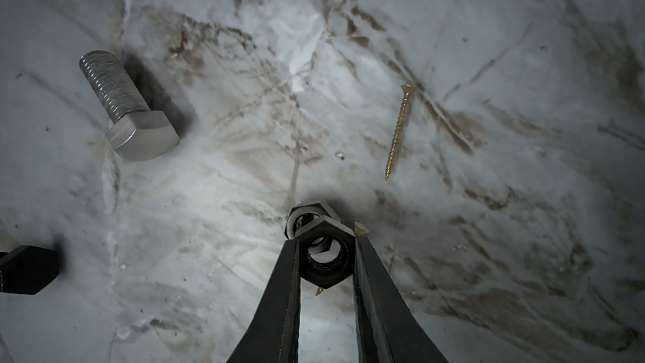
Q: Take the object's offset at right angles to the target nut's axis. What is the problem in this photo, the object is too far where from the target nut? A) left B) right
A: B
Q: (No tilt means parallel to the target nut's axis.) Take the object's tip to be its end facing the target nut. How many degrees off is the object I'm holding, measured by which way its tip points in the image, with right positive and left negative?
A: -10.2°
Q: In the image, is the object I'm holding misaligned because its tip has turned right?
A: No
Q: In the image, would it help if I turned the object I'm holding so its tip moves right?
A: Yes
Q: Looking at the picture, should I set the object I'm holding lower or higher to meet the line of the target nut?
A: higher
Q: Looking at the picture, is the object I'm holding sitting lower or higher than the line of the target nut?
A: lower
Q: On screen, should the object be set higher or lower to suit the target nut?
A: higher
